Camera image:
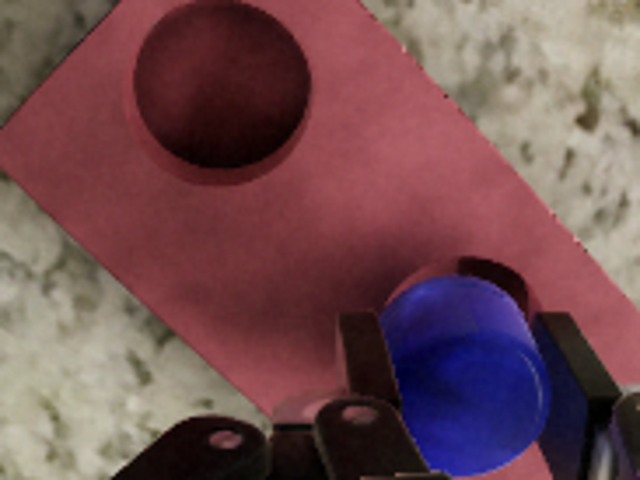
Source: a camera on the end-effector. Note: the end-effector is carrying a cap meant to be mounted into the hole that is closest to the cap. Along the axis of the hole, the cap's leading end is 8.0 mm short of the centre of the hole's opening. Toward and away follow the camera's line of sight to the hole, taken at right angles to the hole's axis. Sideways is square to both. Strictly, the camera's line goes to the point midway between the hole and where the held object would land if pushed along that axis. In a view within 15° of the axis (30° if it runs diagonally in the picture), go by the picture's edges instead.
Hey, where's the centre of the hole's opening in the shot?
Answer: (461, 339)
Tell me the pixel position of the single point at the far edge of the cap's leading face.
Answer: (475, 408)
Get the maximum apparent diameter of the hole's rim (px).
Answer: 174
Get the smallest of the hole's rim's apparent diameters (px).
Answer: 155
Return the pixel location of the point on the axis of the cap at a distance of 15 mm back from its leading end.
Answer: (461, 389)
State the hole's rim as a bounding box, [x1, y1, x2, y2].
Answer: [374, 256, 545, 416]
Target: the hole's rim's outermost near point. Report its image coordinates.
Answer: (429, 264)
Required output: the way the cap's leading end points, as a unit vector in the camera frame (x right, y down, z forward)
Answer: [-0.06, -0.36, 0.93]
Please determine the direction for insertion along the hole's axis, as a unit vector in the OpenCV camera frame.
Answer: [-0.07, -0.28, 0.96]
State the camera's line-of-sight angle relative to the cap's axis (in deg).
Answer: 30.6
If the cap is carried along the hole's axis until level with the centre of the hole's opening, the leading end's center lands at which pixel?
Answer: (441, 331)
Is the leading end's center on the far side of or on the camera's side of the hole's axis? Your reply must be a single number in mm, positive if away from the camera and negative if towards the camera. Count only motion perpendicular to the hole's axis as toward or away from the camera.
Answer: -3.5
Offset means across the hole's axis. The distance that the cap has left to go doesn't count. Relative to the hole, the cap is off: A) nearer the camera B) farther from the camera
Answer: A
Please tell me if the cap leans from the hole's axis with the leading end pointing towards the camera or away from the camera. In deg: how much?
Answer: 4.2° towards
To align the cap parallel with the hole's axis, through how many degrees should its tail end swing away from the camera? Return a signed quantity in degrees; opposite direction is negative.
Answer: -4.2
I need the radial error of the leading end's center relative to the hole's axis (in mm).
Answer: 4.6
